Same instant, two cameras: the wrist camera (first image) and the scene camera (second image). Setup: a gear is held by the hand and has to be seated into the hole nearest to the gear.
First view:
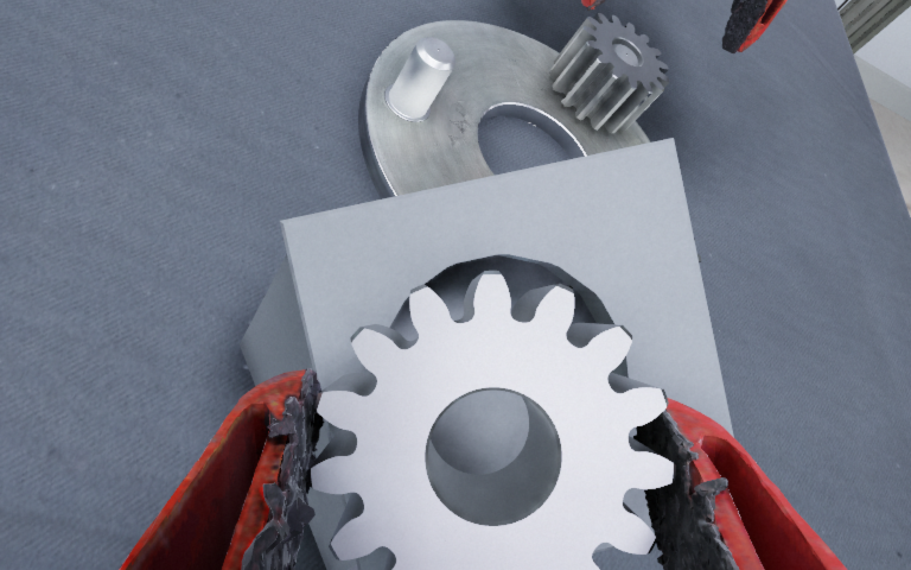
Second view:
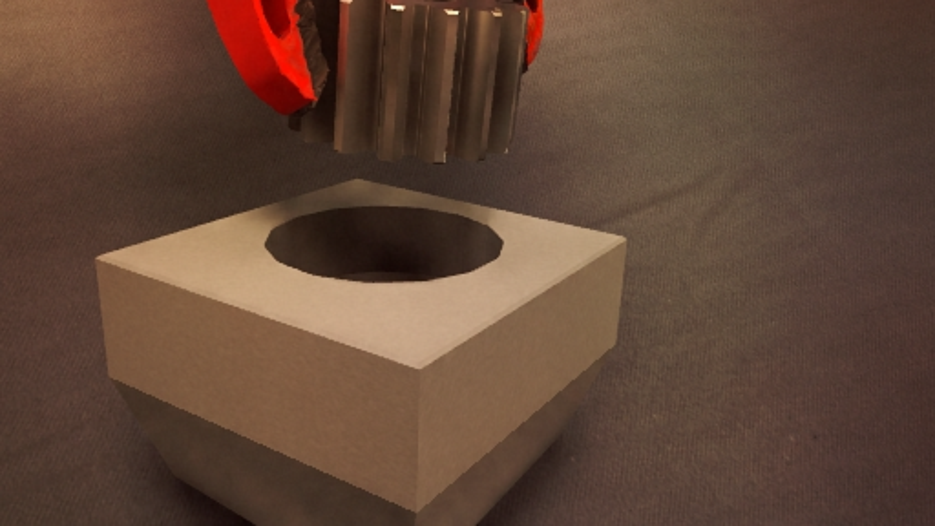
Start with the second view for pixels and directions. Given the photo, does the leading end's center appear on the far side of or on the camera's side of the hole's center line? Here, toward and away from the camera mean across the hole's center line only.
Far side
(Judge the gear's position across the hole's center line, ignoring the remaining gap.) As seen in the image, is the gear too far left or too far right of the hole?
Too far right
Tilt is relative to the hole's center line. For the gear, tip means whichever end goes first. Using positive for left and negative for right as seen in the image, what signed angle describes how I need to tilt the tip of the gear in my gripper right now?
-3°
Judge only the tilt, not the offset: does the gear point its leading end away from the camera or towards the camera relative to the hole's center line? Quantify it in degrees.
2 degrees away
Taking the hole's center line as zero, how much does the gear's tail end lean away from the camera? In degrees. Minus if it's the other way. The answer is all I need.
-2
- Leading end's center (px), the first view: (478, 423)
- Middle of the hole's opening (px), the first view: (503, 382)
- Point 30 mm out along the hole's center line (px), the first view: (531, 419)
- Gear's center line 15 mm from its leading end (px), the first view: (486, 440)
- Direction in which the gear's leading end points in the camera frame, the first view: [-0.04, 0.04, 1.00]
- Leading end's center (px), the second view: (401, 132)
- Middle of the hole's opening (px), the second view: (385, 239)
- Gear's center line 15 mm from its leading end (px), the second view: (408, 52)
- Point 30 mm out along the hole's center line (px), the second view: (386, 80)
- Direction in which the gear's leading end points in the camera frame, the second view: [-0.10, 0.92, 0.37]
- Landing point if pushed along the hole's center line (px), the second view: (400, 229)
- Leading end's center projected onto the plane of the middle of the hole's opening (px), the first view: (468, 398)
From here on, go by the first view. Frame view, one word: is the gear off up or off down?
down
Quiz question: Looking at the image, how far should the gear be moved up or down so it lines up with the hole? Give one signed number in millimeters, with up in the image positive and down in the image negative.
+3 mm
